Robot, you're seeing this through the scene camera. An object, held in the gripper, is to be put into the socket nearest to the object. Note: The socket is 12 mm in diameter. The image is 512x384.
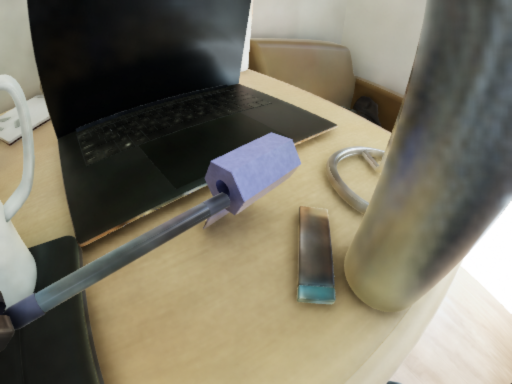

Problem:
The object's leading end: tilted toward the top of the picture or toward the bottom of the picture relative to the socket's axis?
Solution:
down
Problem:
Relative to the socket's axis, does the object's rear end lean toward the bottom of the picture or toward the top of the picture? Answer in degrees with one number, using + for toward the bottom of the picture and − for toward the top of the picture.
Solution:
-3
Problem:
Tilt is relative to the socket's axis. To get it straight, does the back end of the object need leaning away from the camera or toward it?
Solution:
Away from the camera
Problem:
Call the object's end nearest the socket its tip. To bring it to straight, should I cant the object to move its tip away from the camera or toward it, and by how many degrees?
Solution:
Tip toward the camera, 5°
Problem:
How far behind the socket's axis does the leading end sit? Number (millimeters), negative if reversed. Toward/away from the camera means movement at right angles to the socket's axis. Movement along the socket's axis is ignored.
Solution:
-2
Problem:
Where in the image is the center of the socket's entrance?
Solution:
(222, 189)
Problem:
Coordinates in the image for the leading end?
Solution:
(225, 199)
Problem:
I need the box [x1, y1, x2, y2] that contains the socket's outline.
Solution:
[215, 179, 229, 198]
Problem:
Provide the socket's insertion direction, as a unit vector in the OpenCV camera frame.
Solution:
[0.67, -0.45, 0.59]
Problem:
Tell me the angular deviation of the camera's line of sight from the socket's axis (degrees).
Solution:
60°
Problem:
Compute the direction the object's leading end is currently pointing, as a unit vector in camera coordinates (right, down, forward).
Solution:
[0.65, -0.38, 0.66]
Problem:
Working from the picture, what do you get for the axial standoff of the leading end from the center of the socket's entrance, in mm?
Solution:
2 mm
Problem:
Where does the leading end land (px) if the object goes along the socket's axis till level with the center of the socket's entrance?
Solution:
(229, 197)
